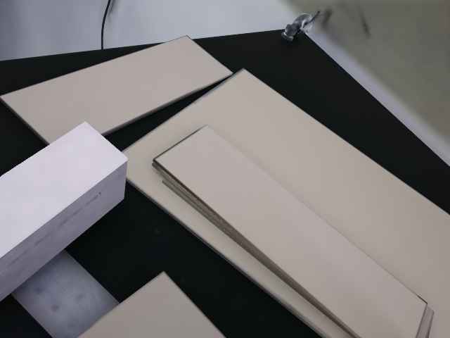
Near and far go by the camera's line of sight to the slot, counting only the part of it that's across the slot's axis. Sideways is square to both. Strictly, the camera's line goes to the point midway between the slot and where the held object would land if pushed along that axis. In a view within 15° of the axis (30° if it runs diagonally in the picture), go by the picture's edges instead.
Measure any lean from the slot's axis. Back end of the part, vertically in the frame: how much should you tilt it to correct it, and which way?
4.8°, up

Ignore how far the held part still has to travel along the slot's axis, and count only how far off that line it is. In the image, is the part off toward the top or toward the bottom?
Bottom

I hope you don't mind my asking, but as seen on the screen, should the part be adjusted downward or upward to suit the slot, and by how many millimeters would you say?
Upward, 3.1 mm

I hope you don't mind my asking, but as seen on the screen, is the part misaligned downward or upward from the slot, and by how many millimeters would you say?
Downward, 3.1 mm

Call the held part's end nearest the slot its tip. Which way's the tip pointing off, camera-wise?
Away from the camera.

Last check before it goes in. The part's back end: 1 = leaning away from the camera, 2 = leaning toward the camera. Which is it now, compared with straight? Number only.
2

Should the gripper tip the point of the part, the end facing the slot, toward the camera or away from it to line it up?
Toward the camera
